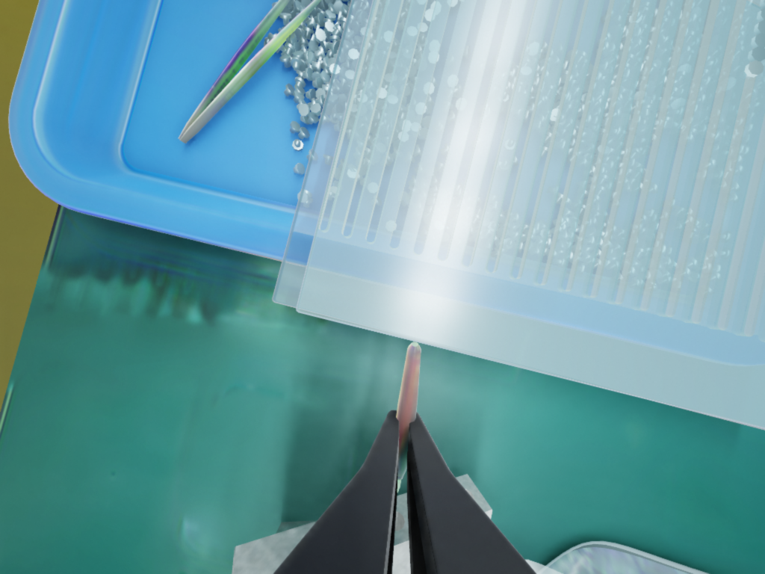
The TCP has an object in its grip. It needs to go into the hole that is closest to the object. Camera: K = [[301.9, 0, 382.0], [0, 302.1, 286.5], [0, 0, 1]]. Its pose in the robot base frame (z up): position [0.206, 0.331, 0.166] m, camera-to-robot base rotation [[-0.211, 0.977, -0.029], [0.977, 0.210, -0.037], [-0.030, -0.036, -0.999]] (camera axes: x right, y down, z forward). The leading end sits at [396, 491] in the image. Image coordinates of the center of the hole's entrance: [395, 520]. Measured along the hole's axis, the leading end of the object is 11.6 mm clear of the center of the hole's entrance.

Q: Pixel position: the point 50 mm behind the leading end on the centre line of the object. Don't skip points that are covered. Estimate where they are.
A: [406, 417]
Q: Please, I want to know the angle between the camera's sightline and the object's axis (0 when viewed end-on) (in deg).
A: 23°
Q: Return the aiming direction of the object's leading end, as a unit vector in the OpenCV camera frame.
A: [-0.03, 0.84, 0.55]
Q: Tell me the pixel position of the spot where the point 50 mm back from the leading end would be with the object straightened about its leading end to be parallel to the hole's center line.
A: [405, 384]
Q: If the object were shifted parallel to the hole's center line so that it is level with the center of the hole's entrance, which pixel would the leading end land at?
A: [395, 512]
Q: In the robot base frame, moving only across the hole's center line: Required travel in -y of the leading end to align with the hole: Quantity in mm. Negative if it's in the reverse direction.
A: -0.2
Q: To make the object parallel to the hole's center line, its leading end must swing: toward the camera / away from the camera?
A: toward
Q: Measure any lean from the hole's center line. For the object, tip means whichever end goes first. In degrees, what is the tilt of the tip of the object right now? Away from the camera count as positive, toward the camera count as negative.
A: +16°
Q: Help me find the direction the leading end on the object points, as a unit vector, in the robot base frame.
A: [0.81, 0.12, -0.58]
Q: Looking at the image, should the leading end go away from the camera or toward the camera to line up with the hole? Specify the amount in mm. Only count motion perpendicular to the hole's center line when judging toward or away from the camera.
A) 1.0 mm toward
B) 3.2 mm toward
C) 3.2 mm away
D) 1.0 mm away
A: B
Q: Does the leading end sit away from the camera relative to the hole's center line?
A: yes
